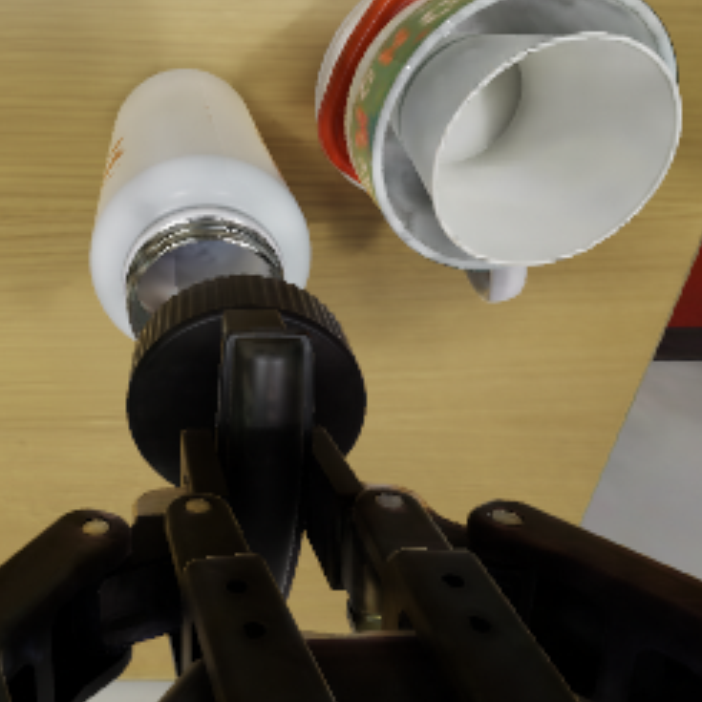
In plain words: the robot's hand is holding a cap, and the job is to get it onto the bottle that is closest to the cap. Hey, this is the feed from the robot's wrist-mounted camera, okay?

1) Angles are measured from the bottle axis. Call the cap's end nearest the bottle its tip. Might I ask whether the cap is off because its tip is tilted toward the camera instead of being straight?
No

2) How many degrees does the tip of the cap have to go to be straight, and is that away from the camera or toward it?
3°, toward the camera

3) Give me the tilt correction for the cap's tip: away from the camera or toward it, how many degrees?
Toward the camera, 3°

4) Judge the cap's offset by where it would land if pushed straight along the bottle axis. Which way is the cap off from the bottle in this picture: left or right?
right

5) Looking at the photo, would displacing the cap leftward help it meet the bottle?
Yes
